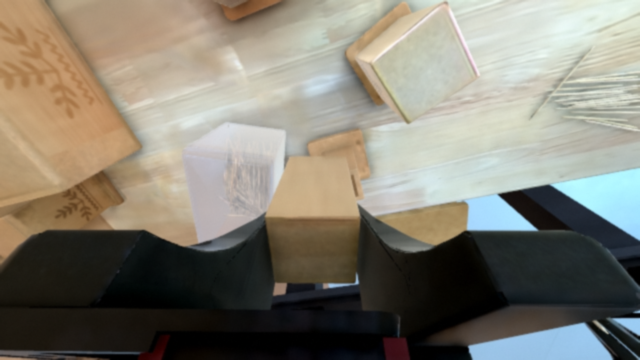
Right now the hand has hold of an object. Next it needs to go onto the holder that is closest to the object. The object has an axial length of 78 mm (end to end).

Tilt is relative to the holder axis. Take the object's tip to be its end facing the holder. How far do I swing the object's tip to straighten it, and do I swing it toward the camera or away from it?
5°, toward the camera
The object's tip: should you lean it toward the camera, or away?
toward
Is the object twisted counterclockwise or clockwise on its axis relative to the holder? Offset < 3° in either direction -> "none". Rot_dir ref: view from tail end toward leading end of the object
Clockwise
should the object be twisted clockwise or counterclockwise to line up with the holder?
counterclockwise
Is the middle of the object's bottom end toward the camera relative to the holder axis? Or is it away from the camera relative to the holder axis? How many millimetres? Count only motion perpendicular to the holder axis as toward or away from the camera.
Toward, 12.1 mm
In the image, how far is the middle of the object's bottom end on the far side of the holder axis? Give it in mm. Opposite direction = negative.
-12.1
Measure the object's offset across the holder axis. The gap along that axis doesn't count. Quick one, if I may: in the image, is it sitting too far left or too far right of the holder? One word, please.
left
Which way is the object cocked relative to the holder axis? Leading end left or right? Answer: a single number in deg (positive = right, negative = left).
-1
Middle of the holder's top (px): (342, 188)
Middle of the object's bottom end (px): (318, 181)
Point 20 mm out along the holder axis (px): (344, 203)
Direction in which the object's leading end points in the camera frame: [0.02, -0.43, 0.90]
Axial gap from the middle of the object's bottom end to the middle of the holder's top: 7.7 mm
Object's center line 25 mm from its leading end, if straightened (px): (316, 200)
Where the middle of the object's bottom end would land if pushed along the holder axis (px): (318, 176)
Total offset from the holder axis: 23.2 mm
